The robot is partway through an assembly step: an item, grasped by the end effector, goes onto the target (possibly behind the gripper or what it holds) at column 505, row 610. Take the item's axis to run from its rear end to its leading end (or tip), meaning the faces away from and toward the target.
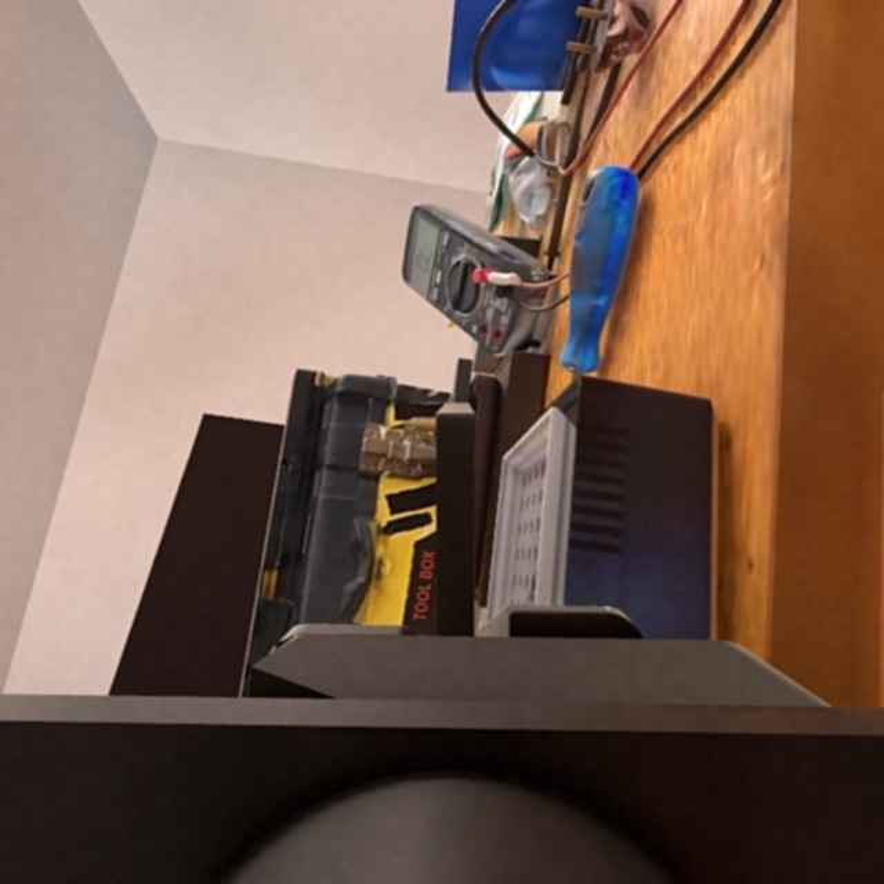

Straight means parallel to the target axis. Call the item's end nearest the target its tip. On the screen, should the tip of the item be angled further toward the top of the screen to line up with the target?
No

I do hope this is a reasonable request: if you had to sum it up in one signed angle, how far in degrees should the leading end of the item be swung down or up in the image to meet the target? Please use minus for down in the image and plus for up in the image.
-7°

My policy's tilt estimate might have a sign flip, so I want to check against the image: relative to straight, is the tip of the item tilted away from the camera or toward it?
The tip is tilted toward the camera.

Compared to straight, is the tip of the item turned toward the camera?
Yes
